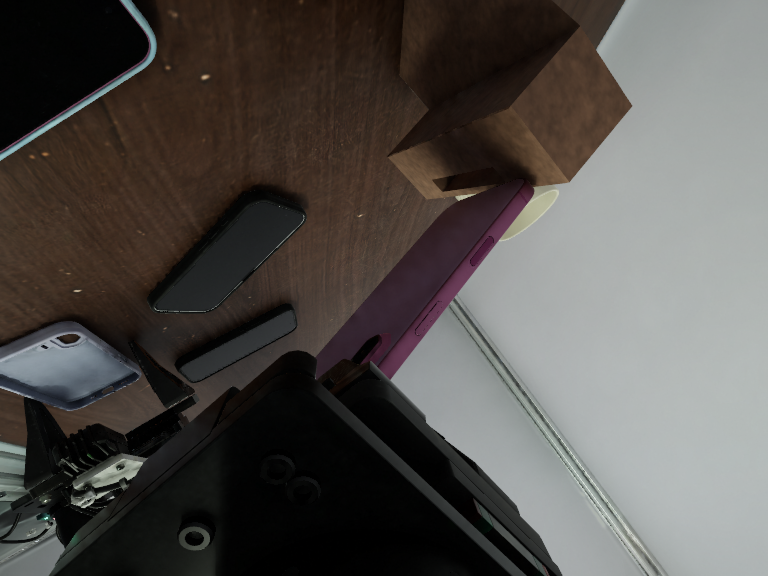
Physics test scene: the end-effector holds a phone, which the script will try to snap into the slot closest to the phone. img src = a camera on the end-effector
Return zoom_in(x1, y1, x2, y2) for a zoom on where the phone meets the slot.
zoom_in(220, 110, 610, 500)
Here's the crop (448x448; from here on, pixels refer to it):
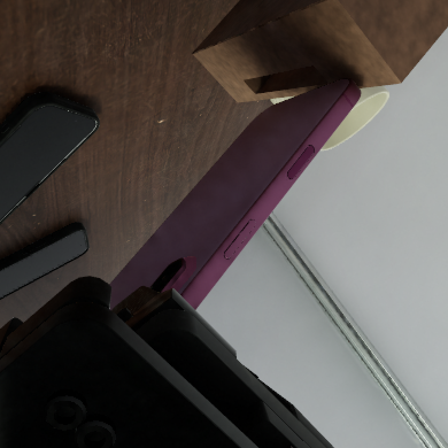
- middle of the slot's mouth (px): (280, 81)
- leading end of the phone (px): (310, 97)
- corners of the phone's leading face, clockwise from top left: (270, 105), (350, 74), (360, 88), (278, 116)
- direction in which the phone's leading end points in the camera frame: [0.61, -0.71, 0.36]
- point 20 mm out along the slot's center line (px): (256, 109)
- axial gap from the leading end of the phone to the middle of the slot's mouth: 6.1 mm
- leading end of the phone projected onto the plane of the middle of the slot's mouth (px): (318, 88)
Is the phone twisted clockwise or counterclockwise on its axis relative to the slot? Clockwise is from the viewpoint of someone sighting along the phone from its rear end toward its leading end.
counterclockwise
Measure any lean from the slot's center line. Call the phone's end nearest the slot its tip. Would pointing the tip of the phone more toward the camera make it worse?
No
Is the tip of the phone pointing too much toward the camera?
No
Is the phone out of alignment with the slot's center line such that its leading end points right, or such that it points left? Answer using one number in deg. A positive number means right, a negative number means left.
0
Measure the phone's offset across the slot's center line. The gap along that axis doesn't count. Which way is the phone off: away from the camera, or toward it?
toward
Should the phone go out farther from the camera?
Yes
